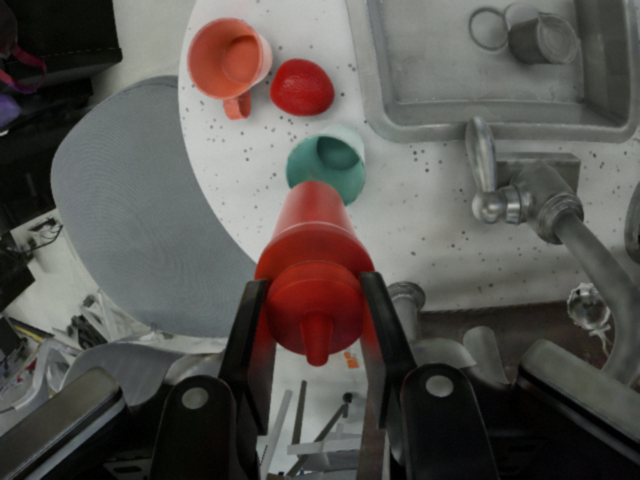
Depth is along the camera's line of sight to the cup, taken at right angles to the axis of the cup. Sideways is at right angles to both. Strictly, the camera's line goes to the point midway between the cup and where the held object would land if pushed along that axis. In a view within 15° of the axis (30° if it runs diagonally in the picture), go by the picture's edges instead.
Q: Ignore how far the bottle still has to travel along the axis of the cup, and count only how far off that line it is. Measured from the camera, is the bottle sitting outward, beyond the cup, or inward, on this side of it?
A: Outward
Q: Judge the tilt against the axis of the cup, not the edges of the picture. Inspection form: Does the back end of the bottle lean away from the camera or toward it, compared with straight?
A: The back end leans 11° toward the camera.
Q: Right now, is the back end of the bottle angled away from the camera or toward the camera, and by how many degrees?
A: Toward the camera, 11 degrees
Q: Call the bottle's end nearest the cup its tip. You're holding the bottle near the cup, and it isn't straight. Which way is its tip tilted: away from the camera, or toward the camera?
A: away
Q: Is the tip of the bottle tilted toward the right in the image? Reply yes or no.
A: no
